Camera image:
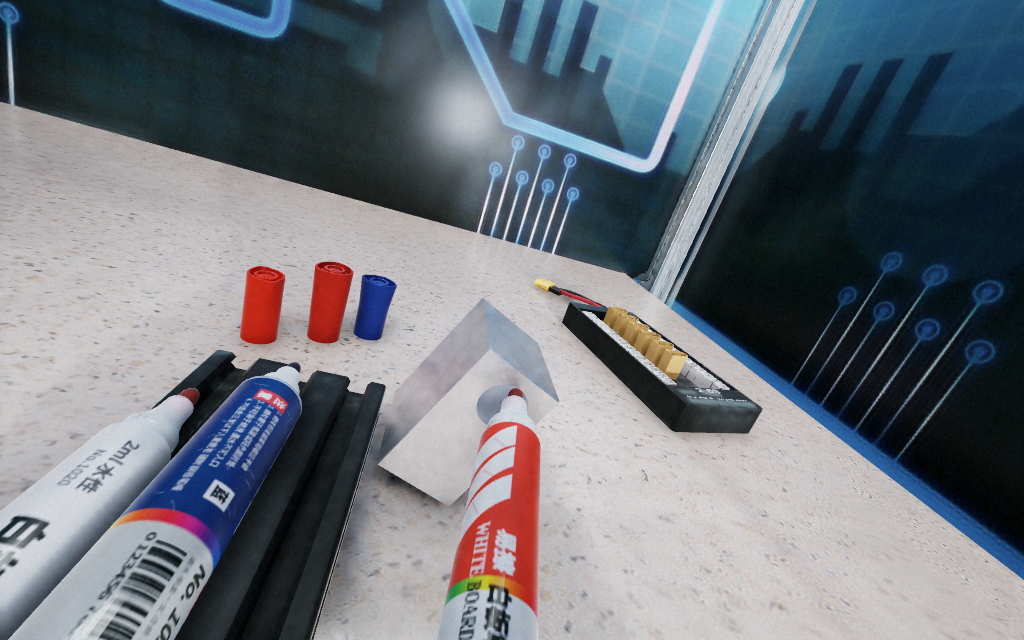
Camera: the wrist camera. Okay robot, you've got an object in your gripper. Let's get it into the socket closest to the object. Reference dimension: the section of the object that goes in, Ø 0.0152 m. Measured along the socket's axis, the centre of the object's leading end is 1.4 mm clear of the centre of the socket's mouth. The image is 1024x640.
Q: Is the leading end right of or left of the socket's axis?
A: Right
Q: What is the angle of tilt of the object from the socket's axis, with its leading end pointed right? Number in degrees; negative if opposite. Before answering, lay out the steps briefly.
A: Leading end at (516, 390)
50 mm back along its center line: (501, 523)
If it were straight, that would be at (544, 523)
The difference has a component of 43.0 px left
At about 5.02 px/mm, that's 43.0 / 5.02 = 8.6 mm
Its back end leans asin(8.6 / 50) = 10° that way, so its leading end points right
Answer: 10
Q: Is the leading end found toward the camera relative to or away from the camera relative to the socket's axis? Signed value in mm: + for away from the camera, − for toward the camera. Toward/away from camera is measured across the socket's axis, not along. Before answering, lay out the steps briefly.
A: Leading end at (516, 390), socket at (502, 407)
Gap along the axis ≈ 1.4 mm
Pushed straight in, it lands at (515, 388)
Its miss has a component of 16.2 px toward the camera
Scale that way ≈ 2.76 px/mm
Offset = 16.2 / 2.76 = 5.9 mm
Answer: -5.9
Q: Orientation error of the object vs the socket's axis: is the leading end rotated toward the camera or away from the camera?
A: Away
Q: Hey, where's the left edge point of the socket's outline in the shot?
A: (476, 411)
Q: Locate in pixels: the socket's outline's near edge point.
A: (498, 384)
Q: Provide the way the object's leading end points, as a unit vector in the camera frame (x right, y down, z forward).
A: [0.07, -0.38, 0.92]
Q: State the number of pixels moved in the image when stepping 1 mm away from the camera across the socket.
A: 2.7
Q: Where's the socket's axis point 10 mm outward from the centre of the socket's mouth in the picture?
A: (505, 426)
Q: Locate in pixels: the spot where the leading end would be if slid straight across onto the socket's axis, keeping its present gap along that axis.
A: (502, 409)
